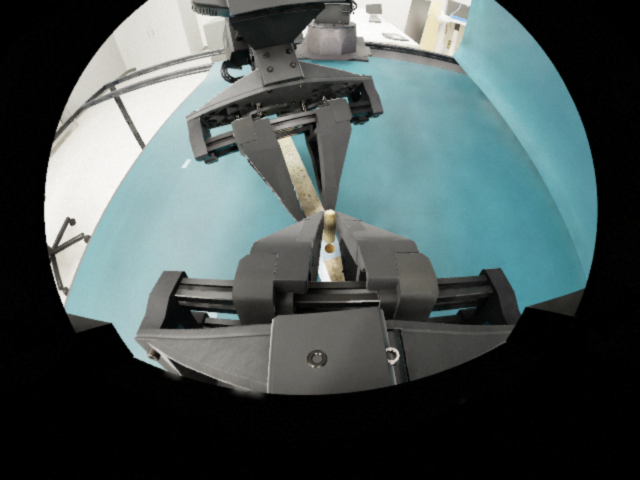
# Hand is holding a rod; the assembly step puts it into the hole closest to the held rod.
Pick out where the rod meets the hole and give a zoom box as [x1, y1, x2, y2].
[280, 170, 380, 270]
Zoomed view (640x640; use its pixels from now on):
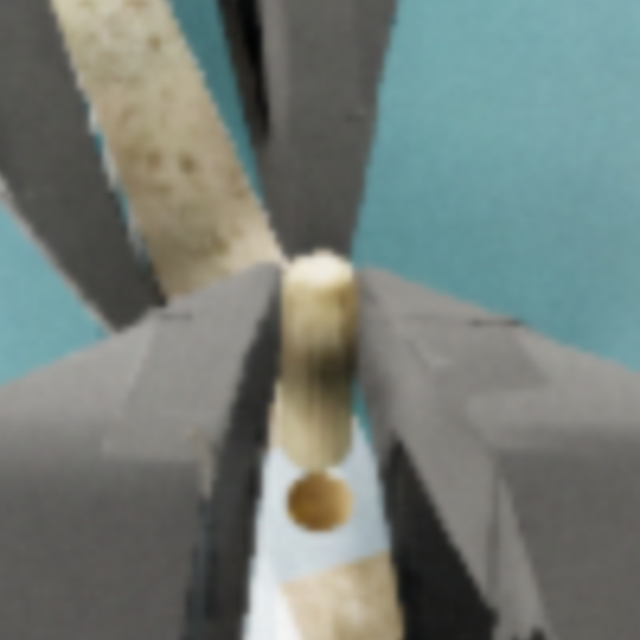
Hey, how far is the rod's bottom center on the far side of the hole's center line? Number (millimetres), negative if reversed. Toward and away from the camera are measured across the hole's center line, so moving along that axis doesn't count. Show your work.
Bottom at (316, 454), hole at (319, 502)
Gap along the axis ≈ 9.7 mm
Pushed straight in, it lands at (314, 497)
Its miss has a component of 5.1 px further from the camera
Scale that way ≈ 7.48 px/mm
Offset = 5.1 / 7.48 = 0.7 mm
So: 0.7
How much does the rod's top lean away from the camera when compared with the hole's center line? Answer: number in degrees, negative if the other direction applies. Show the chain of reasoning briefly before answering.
If it were straight, the rod would be seen about 31° from end-on
It's seen about 49° from end-on
Its top leans 49 - 31 = 18° further from the camera, so its bottom points nearer to the camera
So: 18
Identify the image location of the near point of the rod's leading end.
(315, 478)
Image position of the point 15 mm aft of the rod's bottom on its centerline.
(318, 347)
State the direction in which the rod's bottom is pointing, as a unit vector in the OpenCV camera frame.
[0.00, 0.76, 0.65]
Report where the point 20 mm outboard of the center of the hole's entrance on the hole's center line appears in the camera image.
(322, 411)
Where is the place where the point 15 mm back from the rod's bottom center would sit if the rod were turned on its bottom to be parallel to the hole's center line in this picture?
(318, 381)
